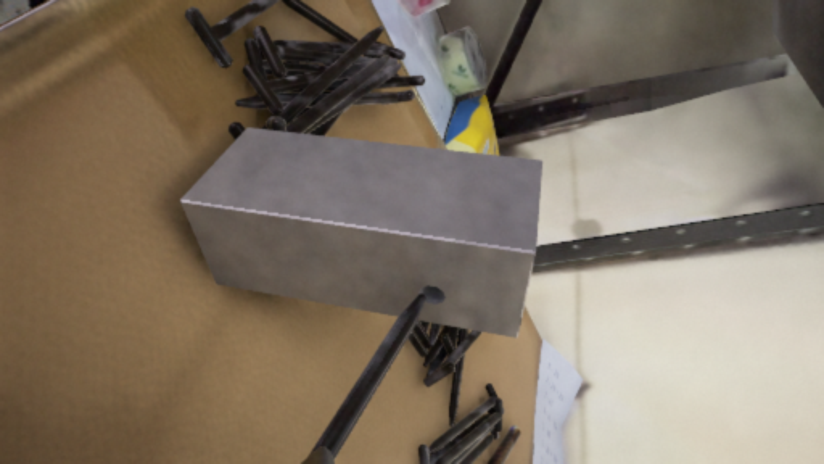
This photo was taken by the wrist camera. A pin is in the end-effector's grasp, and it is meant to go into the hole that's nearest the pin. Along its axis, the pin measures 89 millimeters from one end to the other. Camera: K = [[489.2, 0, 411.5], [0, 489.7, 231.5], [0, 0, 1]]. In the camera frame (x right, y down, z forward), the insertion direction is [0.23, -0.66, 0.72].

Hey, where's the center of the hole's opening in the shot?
(432, 295)

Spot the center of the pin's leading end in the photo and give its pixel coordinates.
(423, 294)

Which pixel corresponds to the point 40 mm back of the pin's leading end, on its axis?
(333, 437)

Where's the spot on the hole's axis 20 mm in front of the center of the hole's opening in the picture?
(414, 361)

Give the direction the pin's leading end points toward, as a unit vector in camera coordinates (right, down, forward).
[0.48, -0.67, 0.57]

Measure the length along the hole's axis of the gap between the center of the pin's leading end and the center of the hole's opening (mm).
1.3 mm

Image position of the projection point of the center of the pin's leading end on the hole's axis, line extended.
(431, 299)

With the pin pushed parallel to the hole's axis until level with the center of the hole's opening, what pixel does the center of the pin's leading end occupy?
(424, 291)

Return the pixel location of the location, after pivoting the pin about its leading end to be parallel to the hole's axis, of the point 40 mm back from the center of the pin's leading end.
(379, 448)

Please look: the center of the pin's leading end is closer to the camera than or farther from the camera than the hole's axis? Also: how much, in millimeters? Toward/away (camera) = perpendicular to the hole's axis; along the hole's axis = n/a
Closer, 0.7 mm

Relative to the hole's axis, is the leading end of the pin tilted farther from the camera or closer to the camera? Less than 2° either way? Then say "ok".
Closer

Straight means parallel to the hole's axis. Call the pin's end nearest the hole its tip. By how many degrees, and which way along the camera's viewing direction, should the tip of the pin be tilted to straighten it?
9° away from the camera

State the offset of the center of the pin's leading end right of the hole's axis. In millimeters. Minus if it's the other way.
-2.2

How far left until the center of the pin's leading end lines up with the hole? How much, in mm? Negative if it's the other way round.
-2.2

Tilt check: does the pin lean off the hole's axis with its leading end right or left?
Right

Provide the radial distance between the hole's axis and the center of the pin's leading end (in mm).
2.3 mm
